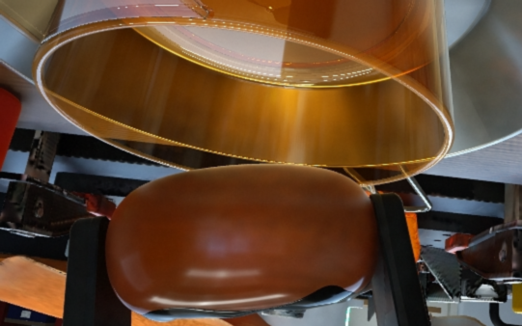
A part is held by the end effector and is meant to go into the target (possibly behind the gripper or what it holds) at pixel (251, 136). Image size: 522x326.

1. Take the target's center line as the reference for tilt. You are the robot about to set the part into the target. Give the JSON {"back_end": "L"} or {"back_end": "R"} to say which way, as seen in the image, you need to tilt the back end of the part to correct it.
{"back_end": "L"}
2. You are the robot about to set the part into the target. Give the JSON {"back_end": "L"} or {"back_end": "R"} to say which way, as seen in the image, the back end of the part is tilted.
{"back_end": "R"}
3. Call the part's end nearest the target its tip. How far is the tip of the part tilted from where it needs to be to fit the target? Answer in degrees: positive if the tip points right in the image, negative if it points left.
-10°
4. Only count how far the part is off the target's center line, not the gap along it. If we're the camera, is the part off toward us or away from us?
away from us
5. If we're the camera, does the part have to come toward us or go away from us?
toward us
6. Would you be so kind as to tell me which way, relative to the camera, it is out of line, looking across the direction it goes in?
Away from the camera
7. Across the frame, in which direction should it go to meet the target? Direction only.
left
